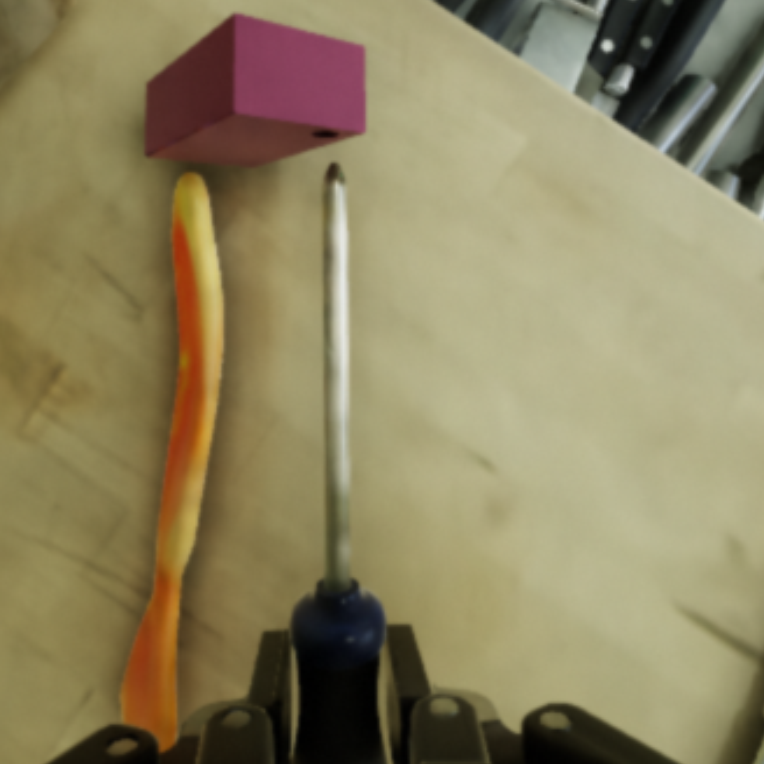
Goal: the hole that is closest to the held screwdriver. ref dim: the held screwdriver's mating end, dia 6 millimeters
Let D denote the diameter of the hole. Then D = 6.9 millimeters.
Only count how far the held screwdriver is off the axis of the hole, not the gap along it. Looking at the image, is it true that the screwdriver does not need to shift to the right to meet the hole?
Yes
